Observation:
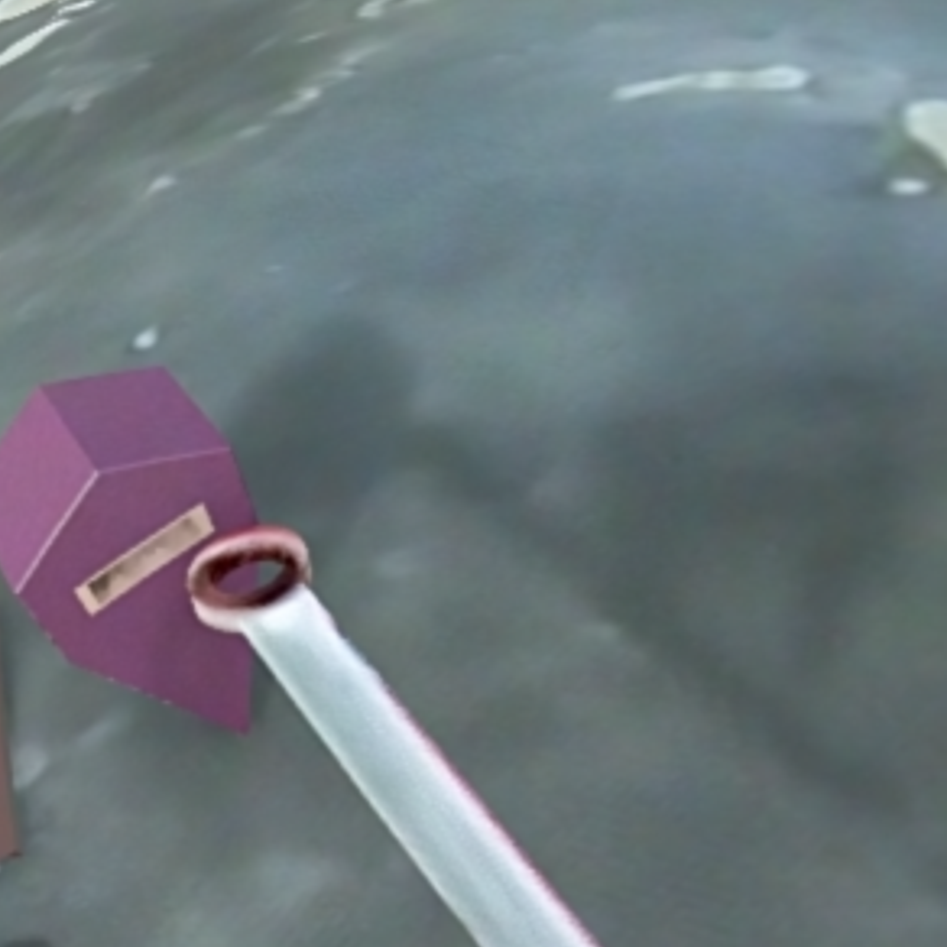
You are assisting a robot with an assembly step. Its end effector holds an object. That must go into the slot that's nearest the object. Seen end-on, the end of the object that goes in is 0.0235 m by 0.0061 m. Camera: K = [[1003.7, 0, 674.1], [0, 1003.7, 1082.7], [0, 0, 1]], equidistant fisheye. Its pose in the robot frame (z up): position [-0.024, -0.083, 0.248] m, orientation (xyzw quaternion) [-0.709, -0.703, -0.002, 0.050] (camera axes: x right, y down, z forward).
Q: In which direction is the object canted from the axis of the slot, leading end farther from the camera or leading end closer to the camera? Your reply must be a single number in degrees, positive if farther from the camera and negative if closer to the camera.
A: 9
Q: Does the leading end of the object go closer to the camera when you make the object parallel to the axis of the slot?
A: yes
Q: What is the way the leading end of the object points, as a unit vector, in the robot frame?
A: [-0.78, -0.60, -0.16]
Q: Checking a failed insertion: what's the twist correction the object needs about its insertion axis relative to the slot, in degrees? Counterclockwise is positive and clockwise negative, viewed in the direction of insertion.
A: 7°
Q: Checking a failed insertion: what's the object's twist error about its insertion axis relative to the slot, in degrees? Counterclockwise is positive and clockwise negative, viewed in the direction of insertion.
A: -7°
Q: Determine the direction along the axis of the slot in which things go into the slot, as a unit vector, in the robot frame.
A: [-0.79, -0.61, 0.00]
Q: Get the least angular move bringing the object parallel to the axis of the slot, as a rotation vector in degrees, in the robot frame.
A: [-6, 7, 0]
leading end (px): (226, 547)
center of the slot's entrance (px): (145, 558)
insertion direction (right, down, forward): [-0.62, -0.79, 0.01]
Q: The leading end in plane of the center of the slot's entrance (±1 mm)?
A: no
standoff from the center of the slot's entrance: 1.20 cm
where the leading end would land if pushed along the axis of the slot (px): (200, 513)
